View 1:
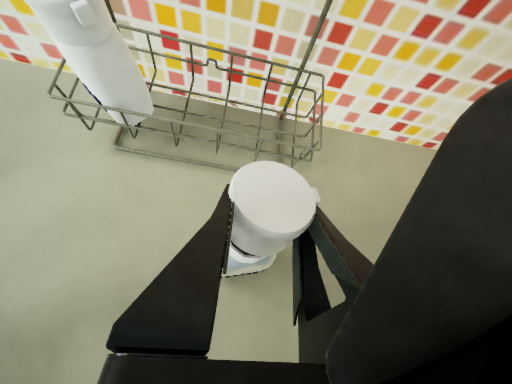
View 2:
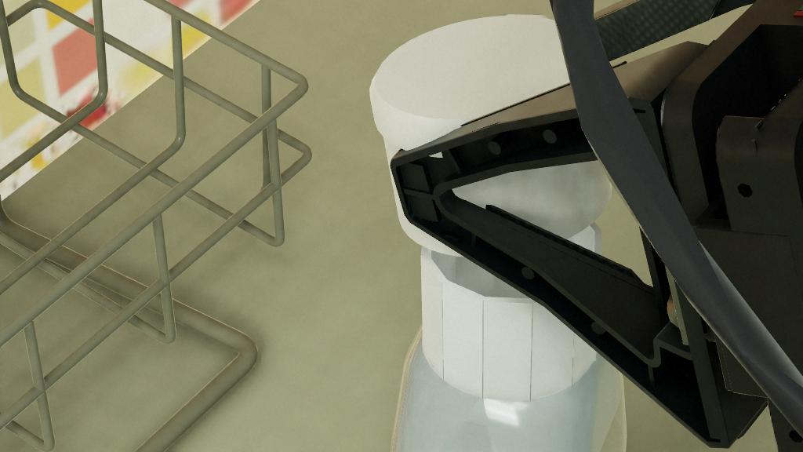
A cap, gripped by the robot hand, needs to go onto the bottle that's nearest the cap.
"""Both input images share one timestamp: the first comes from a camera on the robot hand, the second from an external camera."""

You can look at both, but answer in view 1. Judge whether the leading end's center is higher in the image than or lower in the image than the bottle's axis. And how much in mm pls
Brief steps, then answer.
Leading end at (259, 221), bottle at (254, 228)
Gap along the axis ≈ 8.0 mm
Pushed straight on, it lands at (256, 225)
Its miss has a component of 3.5 px up in the image
Scale that way ≈ 1.56 px/mm
Offset = 3.5 / 1.56 = 2.2 mm
=> Higher, 2.2 mm

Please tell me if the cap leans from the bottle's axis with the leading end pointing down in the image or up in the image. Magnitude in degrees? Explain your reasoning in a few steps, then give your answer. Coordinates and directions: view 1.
Leading end at (259, 221)
30 mm back along its center line: (274, 194)
If it were straight, that would be at (271, 204)
The difference has a component of 11.3 px up in the image
At about 1.92 px/mm, that's 11.3 / 1.92 = 5.9 mm
Its back end leans asin(5.9 / 30) = 11° that way, so its leading end points down in the image
=> Down, 11 degrees

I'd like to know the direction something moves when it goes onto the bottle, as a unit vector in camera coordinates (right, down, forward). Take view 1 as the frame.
[-0.18, 0.39, 0.90]

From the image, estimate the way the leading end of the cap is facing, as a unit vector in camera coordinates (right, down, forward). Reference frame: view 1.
[-0.25, 0.56, 0.79]

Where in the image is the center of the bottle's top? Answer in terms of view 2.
(511, 242)

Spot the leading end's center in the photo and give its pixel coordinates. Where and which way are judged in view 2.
(505, 203)

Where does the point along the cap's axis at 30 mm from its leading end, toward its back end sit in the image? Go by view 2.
(484, 69)

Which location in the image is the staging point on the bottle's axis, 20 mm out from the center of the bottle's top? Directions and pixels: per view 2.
(512, 164)

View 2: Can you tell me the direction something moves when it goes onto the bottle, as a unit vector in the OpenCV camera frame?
[0.02, 0.77, 0.64]

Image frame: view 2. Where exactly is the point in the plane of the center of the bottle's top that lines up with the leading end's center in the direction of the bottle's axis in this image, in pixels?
(504, 234)

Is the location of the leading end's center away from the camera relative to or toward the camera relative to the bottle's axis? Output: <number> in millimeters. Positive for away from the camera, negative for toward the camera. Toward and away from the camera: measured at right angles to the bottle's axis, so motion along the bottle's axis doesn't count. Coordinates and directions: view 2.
2.4

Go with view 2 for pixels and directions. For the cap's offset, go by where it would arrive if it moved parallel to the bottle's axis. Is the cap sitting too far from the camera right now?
Yes
